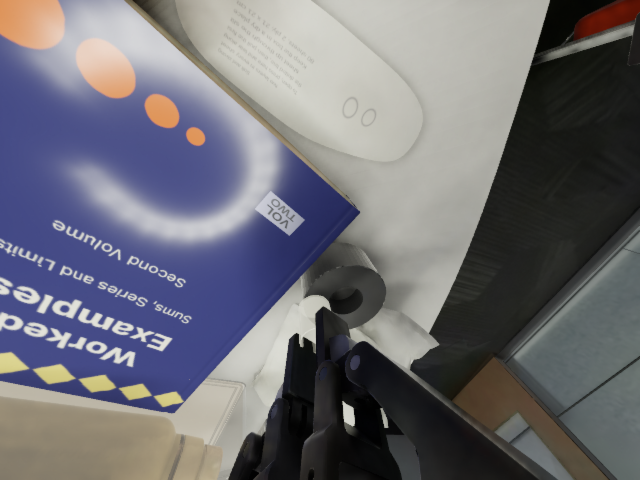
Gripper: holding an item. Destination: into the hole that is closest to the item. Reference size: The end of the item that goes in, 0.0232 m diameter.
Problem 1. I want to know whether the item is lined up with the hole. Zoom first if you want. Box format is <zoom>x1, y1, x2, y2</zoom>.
<zoom>230, 210, 380, 360</zoom>
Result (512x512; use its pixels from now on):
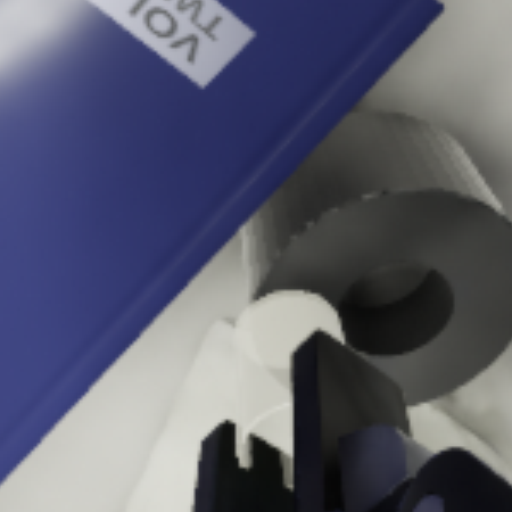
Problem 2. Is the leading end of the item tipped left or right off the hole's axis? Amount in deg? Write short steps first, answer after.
Leading end at (286, 329)
10 mm back along its center line: (291, 365)
If it were straight, that would be at (292, 364)
The difference has a component of 1.2 px left
At about 4.96 px/mm, that's 1.2 / 4.96 = 0.2 mm
Its back end leans asin(0.2 / 10) = 1° that way, so its leading end points right
Answer: right, 1°
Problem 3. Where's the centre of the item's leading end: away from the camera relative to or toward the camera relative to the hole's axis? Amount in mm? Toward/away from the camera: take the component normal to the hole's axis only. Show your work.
Leading end at (286, 329), hole at (395, 311)
Gap along the axis ≈ 7.4 mm
Pushed straight in, it lands at (283, 305)
Its miss has a component of 35.3 px toward the camera
Scale that way ≈ 3.32 px/mm
Offset = 35.3 / 3.32 = 10.6 mm
Answer: toward, 10.6 mm
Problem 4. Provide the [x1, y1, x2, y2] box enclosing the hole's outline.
[336, 262, 454, 356]
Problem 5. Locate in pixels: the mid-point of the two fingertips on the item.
(303, 412)
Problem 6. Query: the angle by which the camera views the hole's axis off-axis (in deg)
45°
